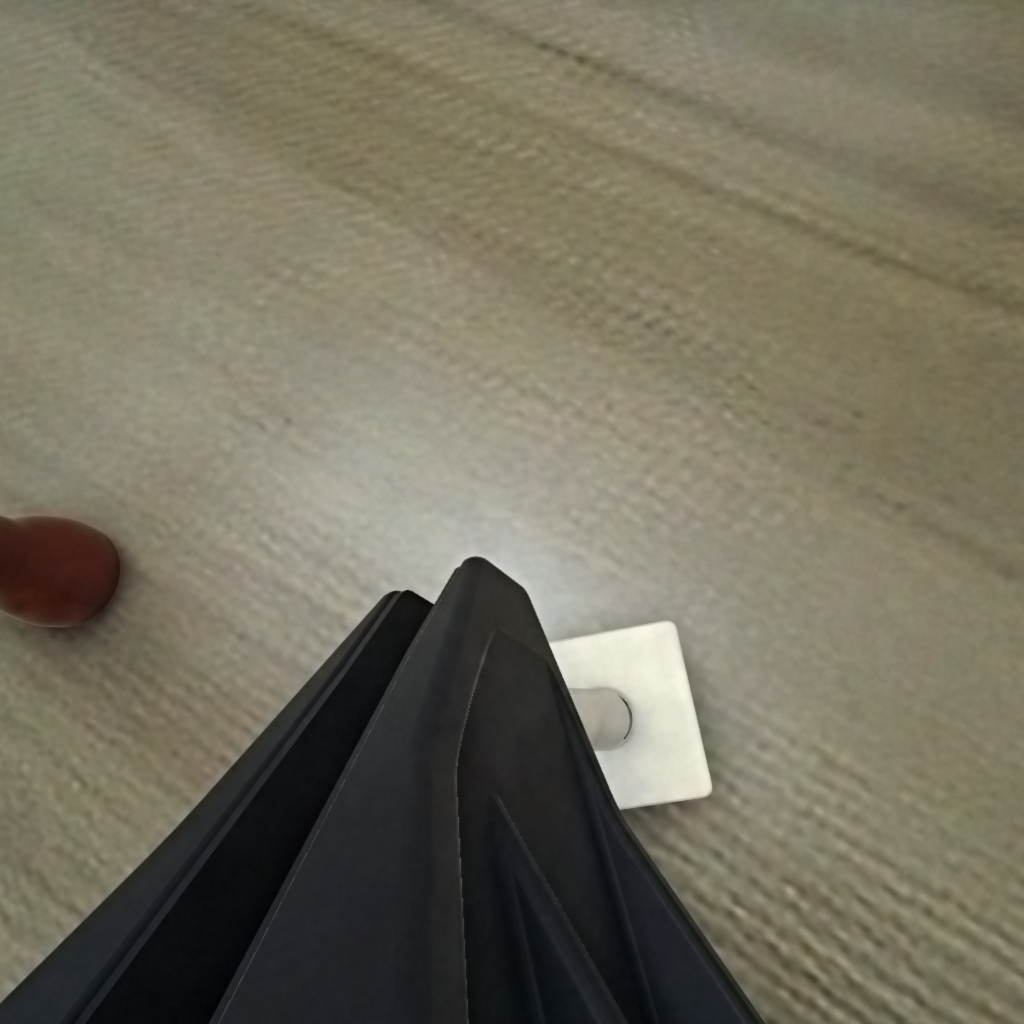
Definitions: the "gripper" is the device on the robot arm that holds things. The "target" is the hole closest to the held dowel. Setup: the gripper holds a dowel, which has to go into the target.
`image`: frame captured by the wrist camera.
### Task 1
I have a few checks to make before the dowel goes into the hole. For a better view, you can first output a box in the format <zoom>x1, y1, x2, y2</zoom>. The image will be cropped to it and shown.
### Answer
<zoom>560, 650, 670, 760</zoom>
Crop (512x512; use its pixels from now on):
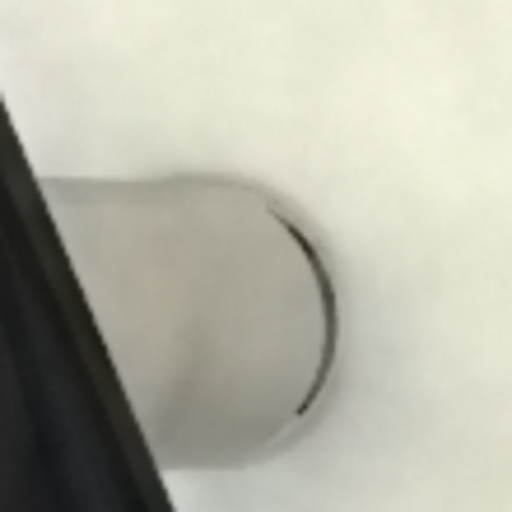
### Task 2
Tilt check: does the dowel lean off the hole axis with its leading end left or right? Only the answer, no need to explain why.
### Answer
right
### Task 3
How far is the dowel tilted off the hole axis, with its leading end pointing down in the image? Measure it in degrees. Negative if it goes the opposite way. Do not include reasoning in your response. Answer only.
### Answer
-1
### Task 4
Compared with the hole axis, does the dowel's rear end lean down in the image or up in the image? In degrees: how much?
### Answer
down, 1°
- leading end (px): (196, 321)
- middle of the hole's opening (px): (209, 319)
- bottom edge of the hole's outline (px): (213, 469)
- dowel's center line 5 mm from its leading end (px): (147, 324)
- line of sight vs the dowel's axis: 18°
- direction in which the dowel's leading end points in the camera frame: [0.40, 0.21, 0.89]
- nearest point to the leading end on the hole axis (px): (204, 319)
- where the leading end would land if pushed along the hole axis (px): (201, 322)
